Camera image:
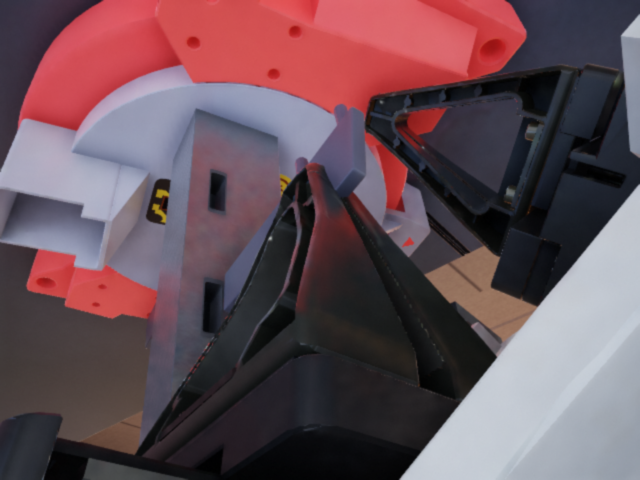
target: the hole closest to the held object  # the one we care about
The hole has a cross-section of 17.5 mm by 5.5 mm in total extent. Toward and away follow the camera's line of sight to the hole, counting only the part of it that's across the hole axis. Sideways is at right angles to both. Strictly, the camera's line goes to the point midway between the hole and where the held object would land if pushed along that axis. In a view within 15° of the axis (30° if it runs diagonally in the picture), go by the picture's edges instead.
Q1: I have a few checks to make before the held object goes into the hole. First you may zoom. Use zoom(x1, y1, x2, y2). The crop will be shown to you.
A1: zoom(180, 260, 280, 360)
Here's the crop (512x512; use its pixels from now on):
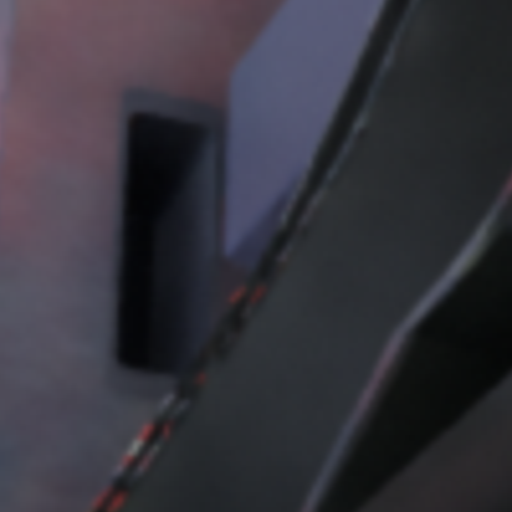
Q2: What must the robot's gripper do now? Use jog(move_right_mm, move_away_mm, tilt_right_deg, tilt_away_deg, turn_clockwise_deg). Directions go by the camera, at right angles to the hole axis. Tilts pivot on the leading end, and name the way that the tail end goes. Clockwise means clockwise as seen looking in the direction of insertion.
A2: jog(-1.9, -3.5, -3, -10, -4)
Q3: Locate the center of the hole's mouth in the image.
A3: (167, 242)
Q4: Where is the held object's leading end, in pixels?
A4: (252, 178)
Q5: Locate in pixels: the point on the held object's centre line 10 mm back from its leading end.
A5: (337, 71)
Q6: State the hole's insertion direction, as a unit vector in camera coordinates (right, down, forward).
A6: [-0.47, 0.59, 0.66]
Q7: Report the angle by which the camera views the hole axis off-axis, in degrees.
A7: 37
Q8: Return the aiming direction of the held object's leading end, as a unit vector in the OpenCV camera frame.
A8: [-0.56, 0.65, 0.51]
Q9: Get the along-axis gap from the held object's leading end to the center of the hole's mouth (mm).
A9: 5
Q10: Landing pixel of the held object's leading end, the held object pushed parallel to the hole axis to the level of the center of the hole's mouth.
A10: (223, 220)
